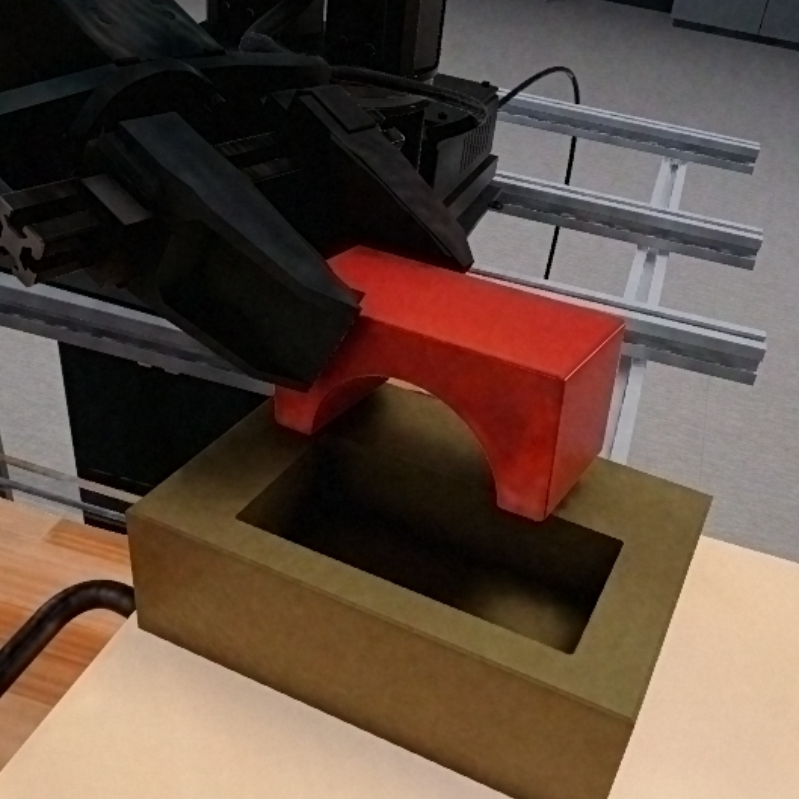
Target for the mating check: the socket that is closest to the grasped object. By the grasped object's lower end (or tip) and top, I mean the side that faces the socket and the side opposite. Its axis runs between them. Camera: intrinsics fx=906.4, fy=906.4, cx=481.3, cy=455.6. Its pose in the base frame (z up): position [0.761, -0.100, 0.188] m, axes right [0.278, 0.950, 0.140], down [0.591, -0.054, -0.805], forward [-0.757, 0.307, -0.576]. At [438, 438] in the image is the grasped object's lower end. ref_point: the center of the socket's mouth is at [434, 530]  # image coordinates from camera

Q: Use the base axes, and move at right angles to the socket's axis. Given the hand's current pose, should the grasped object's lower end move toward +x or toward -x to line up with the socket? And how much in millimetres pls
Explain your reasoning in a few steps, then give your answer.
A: Move to the right ≈ 1.8 mm, along [0.32, 0.95, 0.00]
Move away from the viewer ≈ -23.7 mm, along [-0.95, 0.32, 0.00]
x: 1.8 × 0.32 + -23.7 × -0.95 = 23.1 mm
Answer: 23.1 mm +x

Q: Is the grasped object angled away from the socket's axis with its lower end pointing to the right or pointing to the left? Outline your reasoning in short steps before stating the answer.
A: Lower end at [438, 438]
30 mm back along its center line: [445, 301]
If it were straight, that would be at [456, 305]
The difference has a component of 11.3 px to the left
At about 5.44 px/mm, that's 11.3 / 5.44 = 2.1 mm
Its top leans asin(2.1 / 30) = 4° that way, so its lower end points to the right
Answer: Right

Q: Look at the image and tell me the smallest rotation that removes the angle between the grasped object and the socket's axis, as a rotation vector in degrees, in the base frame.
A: [-3, 3, 0]

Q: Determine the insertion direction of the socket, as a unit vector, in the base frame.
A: [0.00, 0.00, -1.00]

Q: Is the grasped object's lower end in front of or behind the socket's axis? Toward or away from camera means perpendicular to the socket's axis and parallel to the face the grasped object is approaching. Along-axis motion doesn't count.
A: Behind

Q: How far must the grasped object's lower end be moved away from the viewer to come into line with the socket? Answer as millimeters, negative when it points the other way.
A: -23.7

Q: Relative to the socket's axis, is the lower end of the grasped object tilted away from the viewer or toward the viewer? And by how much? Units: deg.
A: 2° toward

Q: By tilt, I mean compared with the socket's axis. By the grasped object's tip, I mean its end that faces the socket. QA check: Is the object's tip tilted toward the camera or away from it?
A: The tip is tilted 2° toward the camera.

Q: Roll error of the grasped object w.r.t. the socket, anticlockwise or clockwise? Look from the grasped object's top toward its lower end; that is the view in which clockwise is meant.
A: Clockwise

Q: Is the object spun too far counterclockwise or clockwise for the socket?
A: Clockwise

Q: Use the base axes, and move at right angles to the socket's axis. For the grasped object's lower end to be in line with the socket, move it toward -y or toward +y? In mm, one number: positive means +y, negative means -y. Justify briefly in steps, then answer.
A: Move to the right ≈ 1.8 mm, along [0.32, 0.95, 0.00]
Move away from the viewer ≈ -23.7 mm, along [-0.95, 0.32, 0.00]
y: 1.8 × 0.95 + -23.7 × 0.32 = -5.9 mm
Answer: -5.9

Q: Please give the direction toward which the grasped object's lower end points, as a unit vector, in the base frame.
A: [0.06, 0.05, -1.00]

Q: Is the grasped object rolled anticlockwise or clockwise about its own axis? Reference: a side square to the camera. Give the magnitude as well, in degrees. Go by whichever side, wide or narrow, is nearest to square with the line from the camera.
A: 29° clockwise

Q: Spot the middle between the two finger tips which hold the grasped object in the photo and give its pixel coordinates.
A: [390, 329]

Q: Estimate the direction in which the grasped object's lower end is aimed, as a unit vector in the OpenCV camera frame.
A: [-0.07, 0.83, 0.55]

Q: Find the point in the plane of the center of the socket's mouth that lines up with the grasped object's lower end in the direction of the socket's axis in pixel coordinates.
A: [436, 454]
